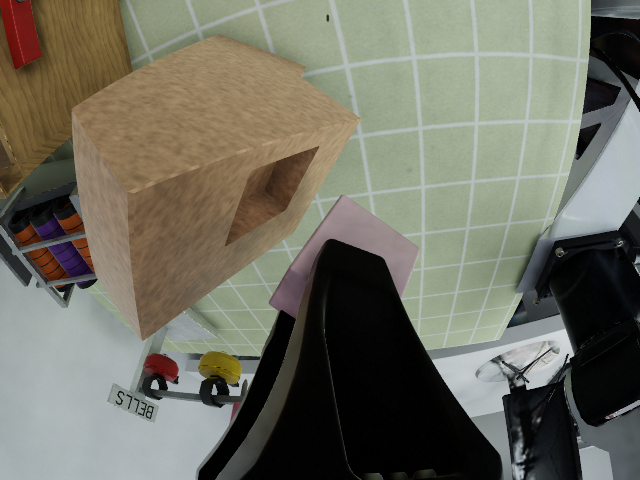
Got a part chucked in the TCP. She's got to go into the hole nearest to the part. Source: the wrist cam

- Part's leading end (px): (303, 250)
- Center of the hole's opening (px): (272, 194)
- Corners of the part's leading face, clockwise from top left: (342, 192), (312, 240), (266, 304), (288, 266)
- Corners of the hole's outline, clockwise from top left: (251, 170), (320, 145), (285, 210), (224, 247)
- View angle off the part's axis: 88 deg
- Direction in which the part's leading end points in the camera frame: [-0.82, -0.57, 0.00]
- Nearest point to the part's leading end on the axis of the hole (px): (319, 236)
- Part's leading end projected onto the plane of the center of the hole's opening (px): (254, 206)

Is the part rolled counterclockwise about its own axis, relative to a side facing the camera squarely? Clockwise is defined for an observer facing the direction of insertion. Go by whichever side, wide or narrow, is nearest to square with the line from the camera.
No

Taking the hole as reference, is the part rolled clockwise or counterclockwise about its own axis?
Counterclockwise

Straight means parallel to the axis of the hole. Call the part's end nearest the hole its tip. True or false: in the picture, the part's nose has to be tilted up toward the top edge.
True

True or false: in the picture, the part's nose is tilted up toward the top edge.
False

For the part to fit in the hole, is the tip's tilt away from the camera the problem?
No

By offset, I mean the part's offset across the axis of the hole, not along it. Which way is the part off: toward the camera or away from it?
Toward the camera, 5.7 mm.
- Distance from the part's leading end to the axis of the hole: 0.0094 m
